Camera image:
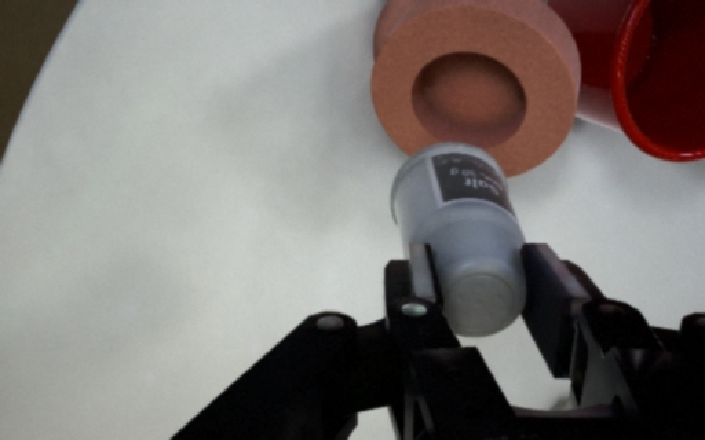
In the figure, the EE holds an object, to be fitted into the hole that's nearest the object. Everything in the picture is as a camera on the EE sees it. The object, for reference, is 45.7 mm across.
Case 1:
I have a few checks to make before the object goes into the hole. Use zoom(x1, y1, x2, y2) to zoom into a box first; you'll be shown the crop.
zoom(190, 0, 630, 440)
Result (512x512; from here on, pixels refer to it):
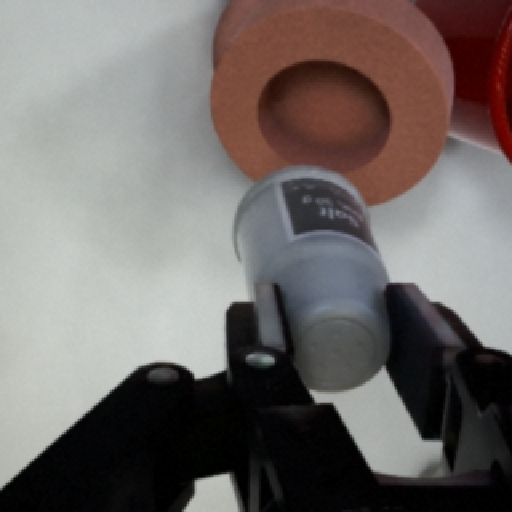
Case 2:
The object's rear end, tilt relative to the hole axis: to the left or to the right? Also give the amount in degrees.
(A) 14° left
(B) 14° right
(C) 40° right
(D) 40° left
B
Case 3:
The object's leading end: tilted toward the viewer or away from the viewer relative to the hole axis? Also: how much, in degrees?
Away, 24°
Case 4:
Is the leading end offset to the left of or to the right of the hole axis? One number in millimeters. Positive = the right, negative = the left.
5.7
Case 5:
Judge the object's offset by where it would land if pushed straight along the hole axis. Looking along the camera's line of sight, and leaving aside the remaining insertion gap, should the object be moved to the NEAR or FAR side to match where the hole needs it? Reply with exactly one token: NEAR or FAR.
NEAR
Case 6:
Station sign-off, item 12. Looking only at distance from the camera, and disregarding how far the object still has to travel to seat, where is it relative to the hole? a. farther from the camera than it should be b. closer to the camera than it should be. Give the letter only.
a
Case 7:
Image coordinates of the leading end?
[299, 227]
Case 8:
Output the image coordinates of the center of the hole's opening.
[321, 121]
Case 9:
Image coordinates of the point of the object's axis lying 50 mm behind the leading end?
[321, 304]
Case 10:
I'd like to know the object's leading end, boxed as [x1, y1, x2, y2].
[232, 163, 367, 286]
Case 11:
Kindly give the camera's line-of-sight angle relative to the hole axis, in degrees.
36°
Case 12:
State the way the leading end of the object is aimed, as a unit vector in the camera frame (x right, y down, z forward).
[0.03, -0.46, 0.89]
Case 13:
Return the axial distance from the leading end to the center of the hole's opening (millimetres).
42.5 mm
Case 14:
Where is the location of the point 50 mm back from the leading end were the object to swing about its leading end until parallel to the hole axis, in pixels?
[258, 342]
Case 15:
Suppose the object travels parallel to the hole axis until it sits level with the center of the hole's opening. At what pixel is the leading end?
[325, 153]
